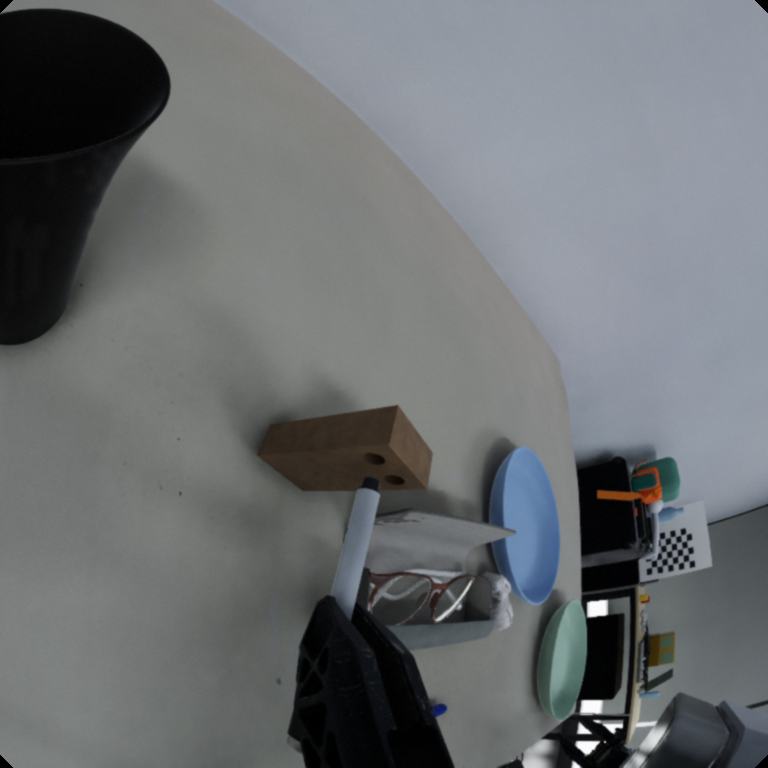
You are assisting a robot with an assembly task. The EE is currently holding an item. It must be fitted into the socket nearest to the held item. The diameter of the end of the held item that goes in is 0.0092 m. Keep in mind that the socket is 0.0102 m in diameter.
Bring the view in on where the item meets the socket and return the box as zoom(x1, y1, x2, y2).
zoom(260, 410, 450, 600)
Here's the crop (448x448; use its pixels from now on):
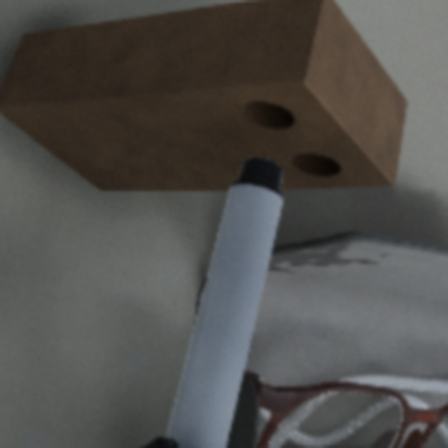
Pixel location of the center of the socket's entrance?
[268, 115]
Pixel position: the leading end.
[263, 165]
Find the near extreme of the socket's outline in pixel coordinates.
[270, 103]
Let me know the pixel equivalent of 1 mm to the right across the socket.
5.4
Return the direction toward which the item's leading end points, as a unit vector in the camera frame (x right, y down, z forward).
[0.20, -0.77, 0.61]
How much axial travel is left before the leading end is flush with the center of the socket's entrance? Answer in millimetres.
13 mm
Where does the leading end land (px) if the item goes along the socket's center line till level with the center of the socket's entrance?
[279, 100]
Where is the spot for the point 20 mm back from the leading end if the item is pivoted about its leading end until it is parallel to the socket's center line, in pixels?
[237, 272]
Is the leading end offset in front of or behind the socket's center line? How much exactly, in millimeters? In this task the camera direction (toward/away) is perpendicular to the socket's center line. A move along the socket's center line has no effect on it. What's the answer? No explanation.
7 mm in front
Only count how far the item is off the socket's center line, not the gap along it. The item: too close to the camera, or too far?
Too close
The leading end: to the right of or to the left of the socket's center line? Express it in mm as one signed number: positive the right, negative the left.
1
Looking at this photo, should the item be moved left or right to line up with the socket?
It should be moved left.
